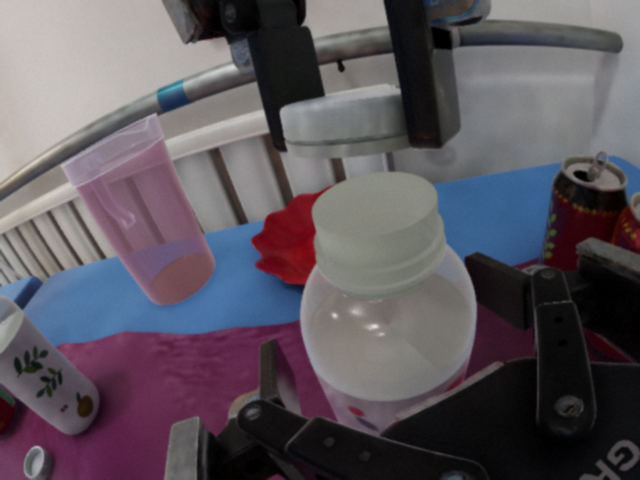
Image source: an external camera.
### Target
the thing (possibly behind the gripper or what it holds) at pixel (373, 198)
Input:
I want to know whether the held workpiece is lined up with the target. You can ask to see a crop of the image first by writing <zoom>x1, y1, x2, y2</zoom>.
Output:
<zoom>250, 40, 520, 310</zoom>
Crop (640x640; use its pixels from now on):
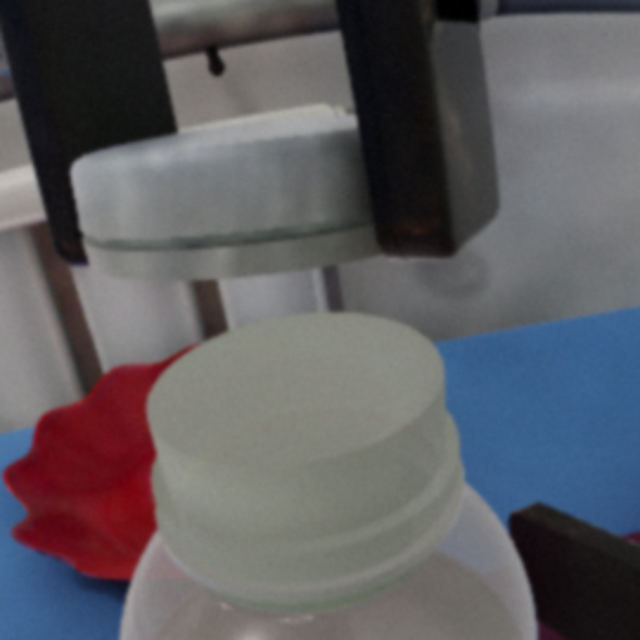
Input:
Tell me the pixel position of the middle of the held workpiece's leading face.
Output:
(260, 233)
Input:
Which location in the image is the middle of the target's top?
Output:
(292, 376)
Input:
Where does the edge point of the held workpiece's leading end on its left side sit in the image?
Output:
(91, 257)
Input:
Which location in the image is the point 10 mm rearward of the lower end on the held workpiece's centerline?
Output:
(248, 147)
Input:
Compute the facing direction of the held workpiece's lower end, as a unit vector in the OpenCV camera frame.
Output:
[0.16, 0.87, 0.47]
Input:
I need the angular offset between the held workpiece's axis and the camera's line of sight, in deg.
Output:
78.9 degrees
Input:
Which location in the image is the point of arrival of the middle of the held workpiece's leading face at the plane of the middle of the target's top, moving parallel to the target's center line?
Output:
(284, 354)
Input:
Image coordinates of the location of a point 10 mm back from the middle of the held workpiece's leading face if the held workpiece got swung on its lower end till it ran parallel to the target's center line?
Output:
(242, 149)
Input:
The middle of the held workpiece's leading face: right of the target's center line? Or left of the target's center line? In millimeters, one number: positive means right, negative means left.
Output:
-1
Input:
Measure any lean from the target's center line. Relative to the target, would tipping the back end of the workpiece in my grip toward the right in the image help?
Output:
No
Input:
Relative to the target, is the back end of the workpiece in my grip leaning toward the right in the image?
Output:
Yes
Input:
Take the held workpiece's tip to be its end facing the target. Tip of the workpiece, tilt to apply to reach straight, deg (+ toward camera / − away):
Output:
-6.3°
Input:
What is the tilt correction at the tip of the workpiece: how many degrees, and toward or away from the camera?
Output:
6.3° away from the camera
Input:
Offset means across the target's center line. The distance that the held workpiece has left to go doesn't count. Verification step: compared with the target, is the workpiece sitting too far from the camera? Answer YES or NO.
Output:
YES
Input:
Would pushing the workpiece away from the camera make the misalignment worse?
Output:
Yes
